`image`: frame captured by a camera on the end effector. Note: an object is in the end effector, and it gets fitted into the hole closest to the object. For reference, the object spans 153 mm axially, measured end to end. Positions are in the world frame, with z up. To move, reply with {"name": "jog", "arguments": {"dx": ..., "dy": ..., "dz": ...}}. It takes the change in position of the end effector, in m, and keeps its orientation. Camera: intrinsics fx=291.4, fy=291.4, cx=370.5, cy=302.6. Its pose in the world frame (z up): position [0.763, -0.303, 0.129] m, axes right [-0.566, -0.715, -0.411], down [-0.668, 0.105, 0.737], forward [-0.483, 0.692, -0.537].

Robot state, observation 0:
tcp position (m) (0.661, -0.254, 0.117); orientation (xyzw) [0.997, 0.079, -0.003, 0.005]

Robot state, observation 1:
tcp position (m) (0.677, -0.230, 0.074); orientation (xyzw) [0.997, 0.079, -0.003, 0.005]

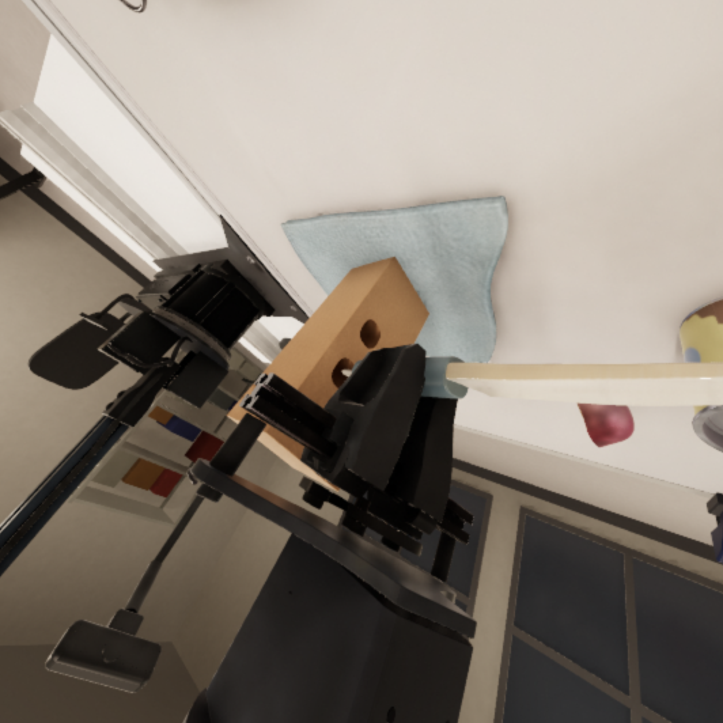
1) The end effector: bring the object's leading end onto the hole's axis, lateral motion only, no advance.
{"name": "jog", "arguments": {"dx": 0.000, "dy": 0.000, "dz": 0.000}}
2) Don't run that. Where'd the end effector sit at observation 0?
(0.661, -0.254, 0.117)
